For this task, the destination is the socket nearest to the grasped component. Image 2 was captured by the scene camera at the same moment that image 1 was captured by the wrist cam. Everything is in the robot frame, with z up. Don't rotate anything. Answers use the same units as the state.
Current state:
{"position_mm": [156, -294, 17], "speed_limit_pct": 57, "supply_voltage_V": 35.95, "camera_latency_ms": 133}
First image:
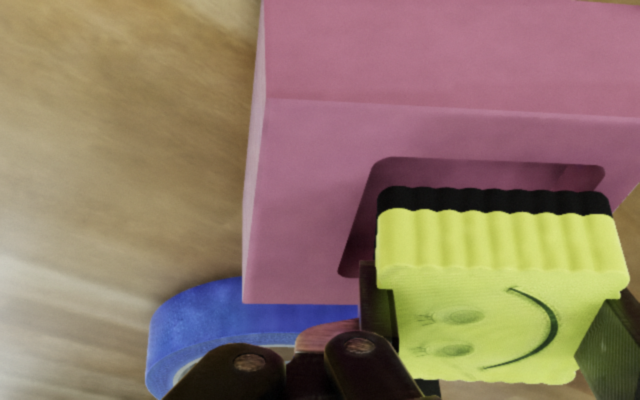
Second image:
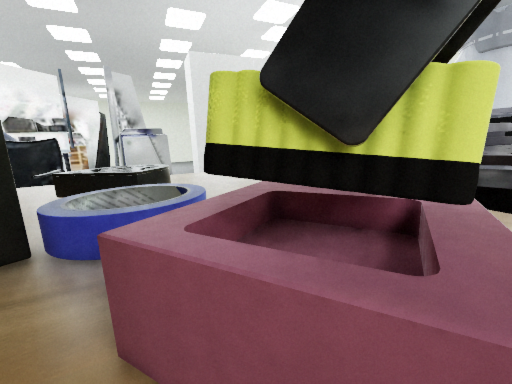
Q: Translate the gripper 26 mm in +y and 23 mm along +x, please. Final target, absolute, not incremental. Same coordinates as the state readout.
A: [179, -268, 17]

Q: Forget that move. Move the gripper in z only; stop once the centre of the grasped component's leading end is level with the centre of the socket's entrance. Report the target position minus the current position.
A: [0, 0, -10]

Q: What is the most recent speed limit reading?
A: 57%
